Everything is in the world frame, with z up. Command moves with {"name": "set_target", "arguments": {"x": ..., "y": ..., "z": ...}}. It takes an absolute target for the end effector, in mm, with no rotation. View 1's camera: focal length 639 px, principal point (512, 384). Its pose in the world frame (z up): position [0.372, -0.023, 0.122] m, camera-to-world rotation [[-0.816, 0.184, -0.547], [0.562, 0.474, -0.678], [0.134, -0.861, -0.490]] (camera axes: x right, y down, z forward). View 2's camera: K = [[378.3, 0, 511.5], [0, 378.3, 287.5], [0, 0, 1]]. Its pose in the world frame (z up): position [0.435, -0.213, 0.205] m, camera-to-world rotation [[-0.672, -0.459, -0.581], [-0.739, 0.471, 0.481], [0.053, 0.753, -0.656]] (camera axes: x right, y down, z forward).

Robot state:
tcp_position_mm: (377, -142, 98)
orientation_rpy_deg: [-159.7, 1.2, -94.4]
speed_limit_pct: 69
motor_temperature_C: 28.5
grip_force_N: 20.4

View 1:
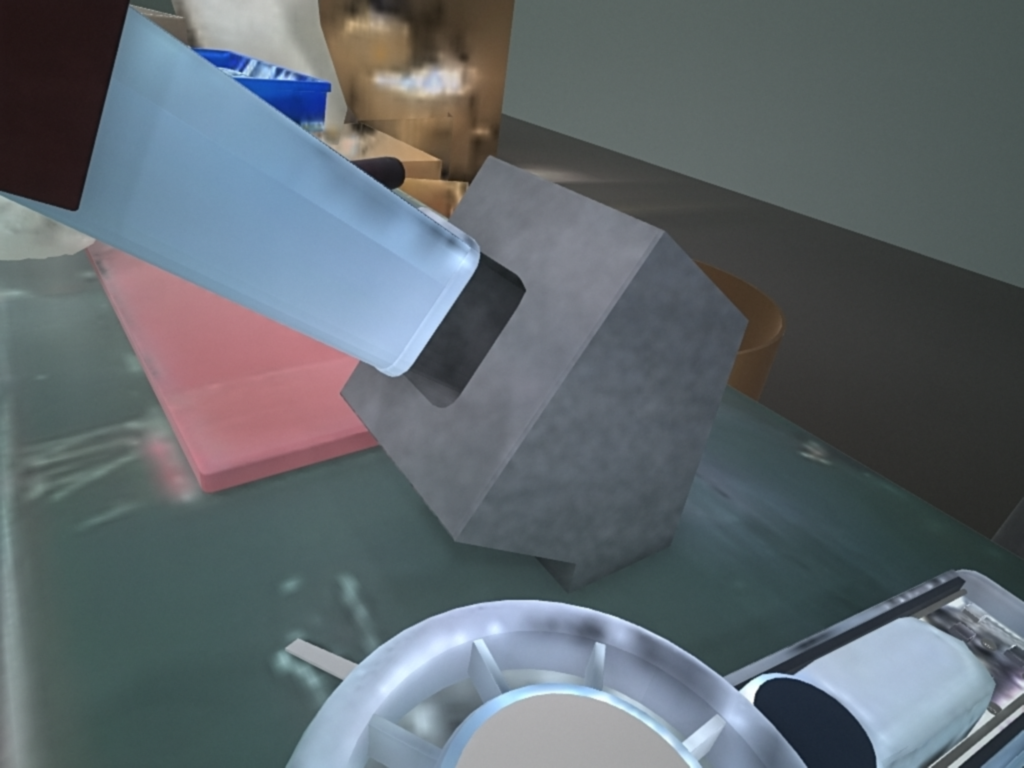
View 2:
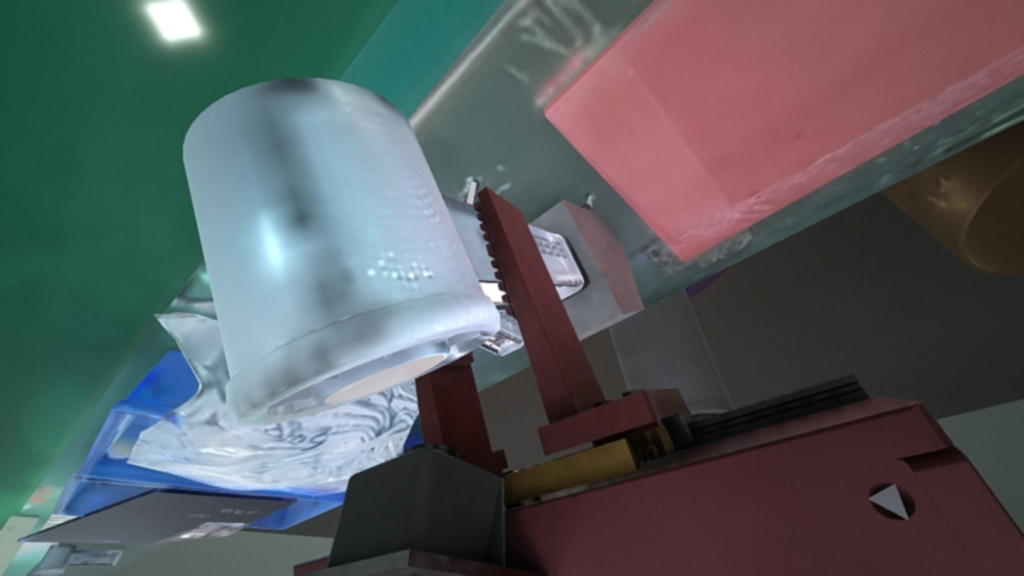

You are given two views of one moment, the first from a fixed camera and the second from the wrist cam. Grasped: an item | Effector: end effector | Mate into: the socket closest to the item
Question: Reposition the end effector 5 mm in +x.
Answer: {"name": "set_target", "arguments": {"x": 382, "y": -142, "z": 98}}

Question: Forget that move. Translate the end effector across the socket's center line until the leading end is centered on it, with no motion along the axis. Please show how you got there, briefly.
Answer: Now at (377, -142, 98)
Move by (1, 2, -1)
x: 377 + 1 = 378
y: -142 + 2 = -140
z: 98 - 1 = 97
So: {"name": "set_target", "arguments": {"x": 378, "y": -140, "z": 97}}
